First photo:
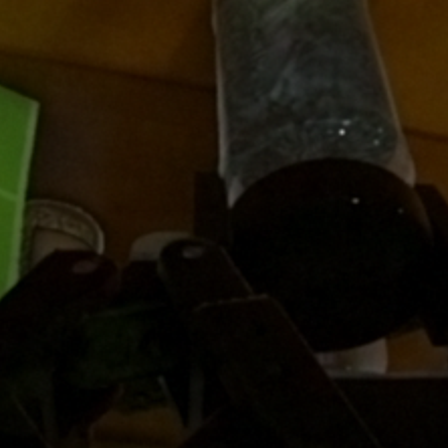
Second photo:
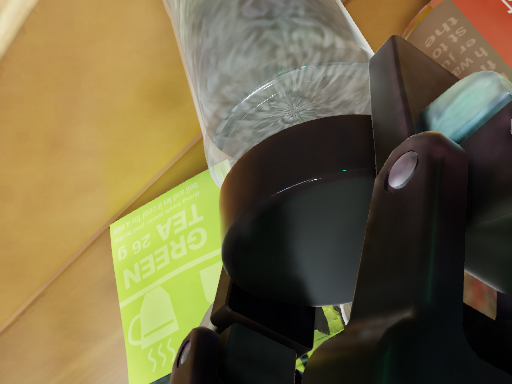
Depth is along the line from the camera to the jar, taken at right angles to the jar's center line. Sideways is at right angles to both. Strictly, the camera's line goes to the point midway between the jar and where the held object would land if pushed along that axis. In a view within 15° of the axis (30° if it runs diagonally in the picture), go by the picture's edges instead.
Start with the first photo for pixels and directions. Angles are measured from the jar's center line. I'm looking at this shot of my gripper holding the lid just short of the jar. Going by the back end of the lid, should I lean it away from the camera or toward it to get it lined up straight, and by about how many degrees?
Away from the camera, 11°
